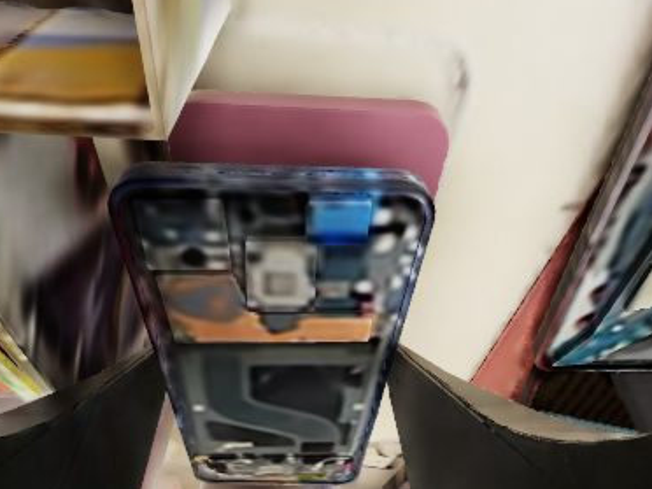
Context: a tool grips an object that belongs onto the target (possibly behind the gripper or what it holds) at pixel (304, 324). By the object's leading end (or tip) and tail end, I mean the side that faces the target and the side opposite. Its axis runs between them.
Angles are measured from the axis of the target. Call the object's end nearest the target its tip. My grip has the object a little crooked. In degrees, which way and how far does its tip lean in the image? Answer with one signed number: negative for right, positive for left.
4°
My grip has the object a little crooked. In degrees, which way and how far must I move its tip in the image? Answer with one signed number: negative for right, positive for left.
-4°
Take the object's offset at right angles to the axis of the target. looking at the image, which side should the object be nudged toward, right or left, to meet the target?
right
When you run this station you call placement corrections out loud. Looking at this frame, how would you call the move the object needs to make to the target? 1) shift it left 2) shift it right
2
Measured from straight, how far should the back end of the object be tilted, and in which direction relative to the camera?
3°, away from the camera
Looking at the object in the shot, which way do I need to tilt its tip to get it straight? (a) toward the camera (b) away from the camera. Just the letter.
a
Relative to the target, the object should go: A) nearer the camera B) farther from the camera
A
